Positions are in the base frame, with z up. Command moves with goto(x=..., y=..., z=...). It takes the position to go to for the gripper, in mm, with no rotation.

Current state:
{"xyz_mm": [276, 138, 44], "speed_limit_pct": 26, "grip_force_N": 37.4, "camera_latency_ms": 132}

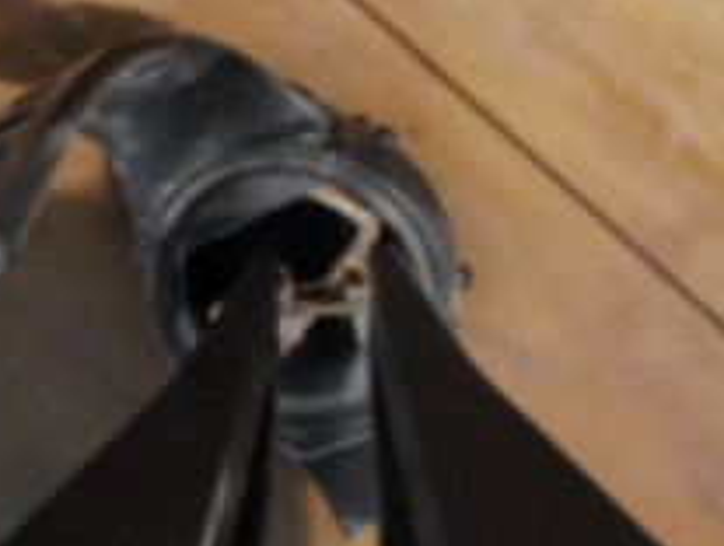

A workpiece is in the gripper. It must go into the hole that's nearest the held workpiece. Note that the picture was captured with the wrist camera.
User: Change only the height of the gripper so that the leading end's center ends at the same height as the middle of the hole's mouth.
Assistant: goto(x=276, y=138, z=41)
